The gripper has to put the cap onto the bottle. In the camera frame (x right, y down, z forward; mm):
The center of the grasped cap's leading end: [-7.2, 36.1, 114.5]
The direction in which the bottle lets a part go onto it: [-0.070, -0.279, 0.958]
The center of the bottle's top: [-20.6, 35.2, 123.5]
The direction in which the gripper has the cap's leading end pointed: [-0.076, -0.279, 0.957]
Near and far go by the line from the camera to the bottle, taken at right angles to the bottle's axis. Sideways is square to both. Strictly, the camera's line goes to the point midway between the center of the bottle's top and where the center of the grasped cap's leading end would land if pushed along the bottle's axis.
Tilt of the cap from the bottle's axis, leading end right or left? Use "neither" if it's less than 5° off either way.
neither
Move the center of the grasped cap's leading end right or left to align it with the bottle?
Left
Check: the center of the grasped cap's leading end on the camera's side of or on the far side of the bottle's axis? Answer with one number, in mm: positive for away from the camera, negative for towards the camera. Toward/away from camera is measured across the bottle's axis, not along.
-3
